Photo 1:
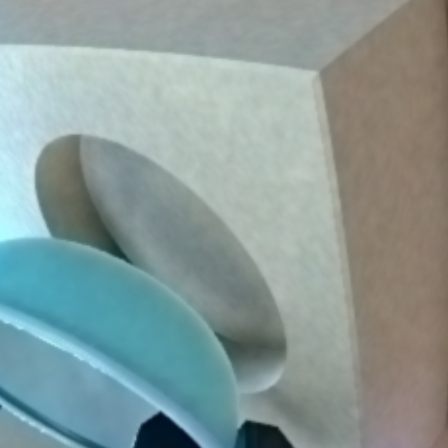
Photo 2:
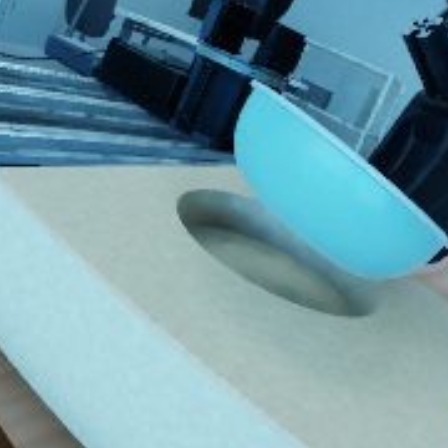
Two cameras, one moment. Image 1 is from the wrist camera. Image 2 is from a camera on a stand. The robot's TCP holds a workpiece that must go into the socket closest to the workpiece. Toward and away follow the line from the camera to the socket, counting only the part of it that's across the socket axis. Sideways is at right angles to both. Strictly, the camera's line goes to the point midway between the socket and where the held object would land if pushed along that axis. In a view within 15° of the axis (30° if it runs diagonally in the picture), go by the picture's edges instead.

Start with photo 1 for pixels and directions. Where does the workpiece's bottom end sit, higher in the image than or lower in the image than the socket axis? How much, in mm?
0 mm
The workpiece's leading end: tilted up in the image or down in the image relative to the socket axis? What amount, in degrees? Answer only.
up, 15°
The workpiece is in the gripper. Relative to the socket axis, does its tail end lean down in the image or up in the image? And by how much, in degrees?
down, 15°
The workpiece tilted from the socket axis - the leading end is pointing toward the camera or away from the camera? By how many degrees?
away, 2°
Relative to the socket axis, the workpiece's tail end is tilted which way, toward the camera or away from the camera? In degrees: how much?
toward, 2°
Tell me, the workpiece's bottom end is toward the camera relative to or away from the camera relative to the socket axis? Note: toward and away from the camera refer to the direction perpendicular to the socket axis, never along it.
away
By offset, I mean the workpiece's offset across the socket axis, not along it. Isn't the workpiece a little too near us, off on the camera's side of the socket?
No
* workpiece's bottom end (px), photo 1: [119, 306]
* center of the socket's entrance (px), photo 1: [150, 274]
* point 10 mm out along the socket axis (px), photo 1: [117, 305]
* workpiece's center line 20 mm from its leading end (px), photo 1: [72, 388]
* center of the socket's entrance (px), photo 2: [283, 245]
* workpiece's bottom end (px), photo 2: [301, 225]
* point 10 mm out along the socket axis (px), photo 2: [298, 216]
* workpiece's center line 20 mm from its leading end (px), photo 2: [346, 171]
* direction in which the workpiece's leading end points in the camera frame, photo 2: [-0.59, 0.76, 0.26]
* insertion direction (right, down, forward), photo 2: [-0.37, 0.86, 0.35]
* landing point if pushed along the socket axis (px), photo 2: [288, 251]
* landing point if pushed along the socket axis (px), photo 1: [146, 280]
